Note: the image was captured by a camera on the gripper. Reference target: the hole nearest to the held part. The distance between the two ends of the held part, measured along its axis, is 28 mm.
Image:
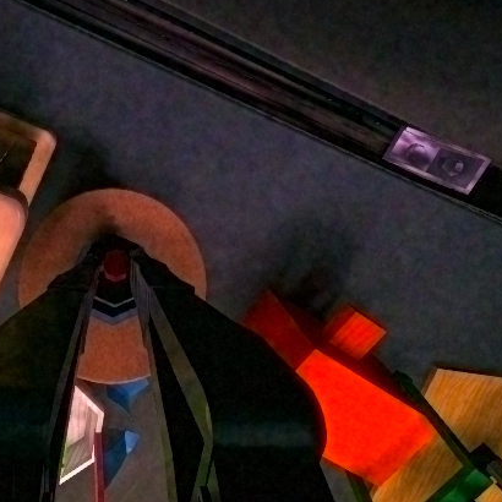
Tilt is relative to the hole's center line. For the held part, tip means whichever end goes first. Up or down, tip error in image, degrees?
Down 3°

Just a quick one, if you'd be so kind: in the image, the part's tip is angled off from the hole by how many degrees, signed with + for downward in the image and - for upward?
+3°

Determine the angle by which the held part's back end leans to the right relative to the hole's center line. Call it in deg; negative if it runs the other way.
-1

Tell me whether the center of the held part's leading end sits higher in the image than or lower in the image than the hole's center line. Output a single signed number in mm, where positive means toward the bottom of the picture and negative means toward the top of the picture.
-1.6

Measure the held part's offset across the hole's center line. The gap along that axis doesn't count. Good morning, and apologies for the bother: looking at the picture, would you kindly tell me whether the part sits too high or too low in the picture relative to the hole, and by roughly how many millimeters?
Too high, by 1.6 mm

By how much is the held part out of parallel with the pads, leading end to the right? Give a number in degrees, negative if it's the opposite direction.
1

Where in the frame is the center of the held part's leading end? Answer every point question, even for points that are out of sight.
[114, 273]

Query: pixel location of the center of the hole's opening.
[113, 277]

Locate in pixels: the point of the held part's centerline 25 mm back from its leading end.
[116, 264]

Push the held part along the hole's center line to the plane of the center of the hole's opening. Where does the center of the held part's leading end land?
[114, 274]
